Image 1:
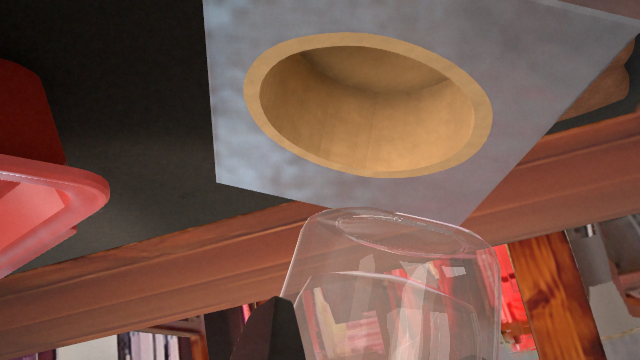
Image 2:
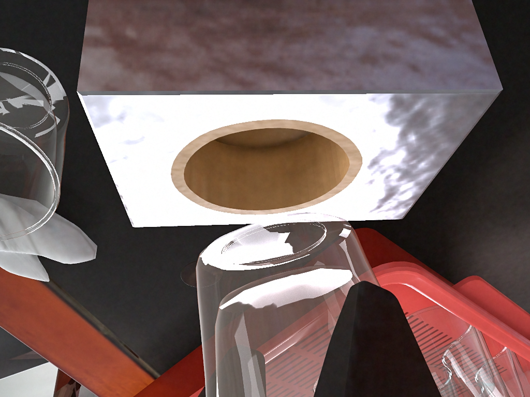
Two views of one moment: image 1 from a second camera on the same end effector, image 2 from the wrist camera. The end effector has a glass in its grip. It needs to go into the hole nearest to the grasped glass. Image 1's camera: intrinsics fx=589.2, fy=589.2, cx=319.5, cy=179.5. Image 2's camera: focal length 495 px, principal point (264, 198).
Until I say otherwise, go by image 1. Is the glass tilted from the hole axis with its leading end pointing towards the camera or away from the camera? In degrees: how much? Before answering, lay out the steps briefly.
If it were straight, the glass would be seen about 67° from end-on
It's seen about 75° from end-on
Its rear end leans 75 - 67 = 8° away from the camera, so its leading end points towards the camera
Answer: 8° towards
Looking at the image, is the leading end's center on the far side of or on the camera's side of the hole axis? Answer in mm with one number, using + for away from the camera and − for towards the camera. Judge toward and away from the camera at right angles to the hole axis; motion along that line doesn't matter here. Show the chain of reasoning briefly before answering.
Image 1: leading end at (401, 233), hole at (363, 117)
Image 2: leading end at (276, 241), hole at (266, 175)
Let g be the gap along the axis, d the offset away from image 1's camera, and s the offset to the right in image 1
s ≈ 13.5 mm
In image 1 it looks 25.3 mm out along the axis: 0.84 g + 0.55 d - 0.03 s = 25.3
In image 2 it looks 1.3 mm across the axis (right is positive): 1.0 d - 0.03 s = 1.3
Solving: g = 29.5 mm, d = 1.7 mm
Answer: +1.7
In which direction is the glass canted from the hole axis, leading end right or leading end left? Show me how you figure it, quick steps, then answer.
Leading end at (401, 233)
20 mm back along its center line: (386, 318)
If it were straight, that would be at (390, 316)
The difference has a component of 3.2 px left
At about 4.53 px/mm, that's 3.2 / 4.53 = 0.7 mm
Its rear end leans asin(0.7 / 20) = 2° that way, so its leading end points right
Answer: right
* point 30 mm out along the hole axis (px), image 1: (344, 223)
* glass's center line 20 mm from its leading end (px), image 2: (292, 309)
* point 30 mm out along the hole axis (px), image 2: (273, 259)
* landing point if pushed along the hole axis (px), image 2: (269, 153)
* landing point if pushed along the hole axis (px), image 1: (415, 129)
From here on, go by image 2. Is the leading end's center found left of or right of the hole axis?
right
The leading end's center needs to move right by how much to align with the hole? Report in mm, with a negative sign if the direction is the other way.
-1.3
